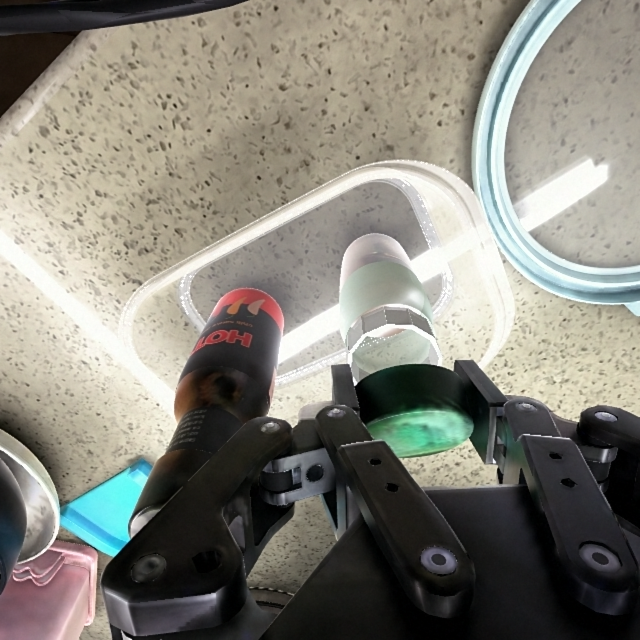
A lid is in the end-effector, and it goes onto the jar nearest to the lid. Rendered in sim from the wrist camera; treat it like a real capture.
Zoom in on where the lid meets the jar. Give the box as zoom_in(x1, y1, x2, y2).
zoom_in(270, 260, 480, 470)
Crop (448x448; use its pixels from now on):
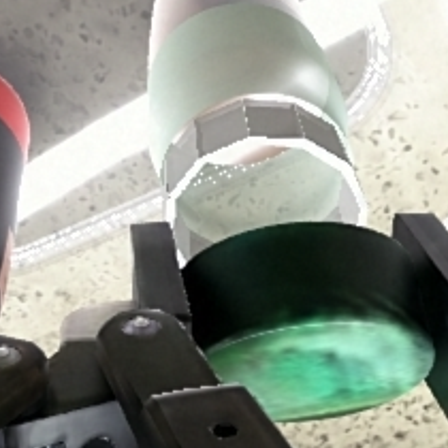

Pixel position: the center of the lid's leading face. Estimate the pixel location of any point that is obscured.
(289,283)

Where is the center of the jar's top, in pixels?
(264,224)

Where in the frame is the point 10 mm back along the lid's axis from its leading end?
(298,337)

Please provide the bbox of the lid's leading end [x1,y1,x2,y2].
[171, 218, 411, 336]

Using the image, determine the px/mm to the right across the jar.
5.7

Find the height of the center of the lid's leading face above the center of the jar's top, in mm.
8.2

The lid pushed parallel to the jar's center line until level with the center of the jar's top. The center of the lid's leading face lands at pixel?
(283,254)

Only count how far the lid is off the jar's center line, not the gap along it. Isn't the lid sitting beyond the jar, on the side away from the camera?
Yes

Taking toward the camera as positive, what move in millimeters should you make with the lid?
7.3 mm

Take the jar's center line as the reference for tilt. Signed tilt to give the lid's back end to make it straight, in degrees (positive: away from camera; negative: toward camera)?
-23°

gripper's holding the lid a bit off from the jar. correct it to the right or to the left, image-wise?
to the left

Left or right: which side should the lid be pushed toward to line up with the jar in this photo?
left
